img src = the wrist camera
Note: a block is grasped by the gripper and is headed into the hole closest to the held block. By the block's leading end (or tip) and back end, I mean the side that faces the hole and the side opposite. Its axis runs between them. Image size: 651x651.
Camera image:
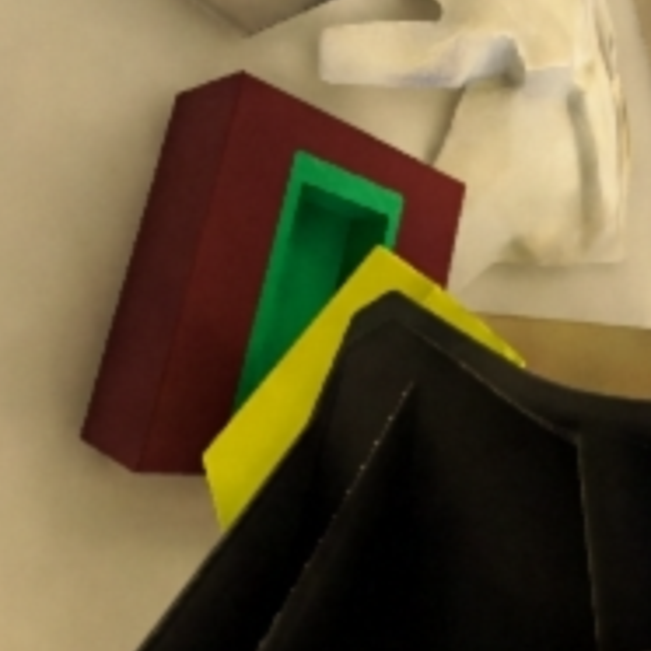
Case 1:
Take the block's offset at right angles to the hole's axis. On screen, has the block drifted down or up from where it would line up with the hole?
Down

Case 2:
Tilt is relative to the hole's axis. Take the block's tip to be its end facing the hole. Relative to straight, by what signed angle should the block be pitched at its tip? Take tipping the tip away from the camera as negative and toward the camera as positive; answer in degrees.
+13°

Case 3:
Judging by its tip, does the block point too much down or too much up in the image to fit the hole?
up

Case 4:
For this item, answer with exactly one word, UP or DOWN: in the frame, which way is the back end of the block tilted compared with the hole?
DOWN

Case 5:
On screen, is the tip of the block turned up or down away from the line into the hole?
up

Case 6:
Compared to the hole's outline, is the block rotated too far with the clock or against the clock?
with

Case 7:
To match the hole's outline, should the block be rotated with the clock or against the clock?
against

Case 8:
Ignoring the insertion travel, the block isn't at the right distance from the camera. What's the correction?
Move it farther from the camera.

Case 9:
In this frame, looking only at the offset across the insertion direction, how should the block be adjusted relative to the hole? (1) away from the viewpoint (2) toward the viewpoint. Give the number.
1

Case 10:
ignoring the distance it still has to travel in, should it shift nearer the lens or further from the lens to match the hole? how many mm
further from the lens, 9.7 mm
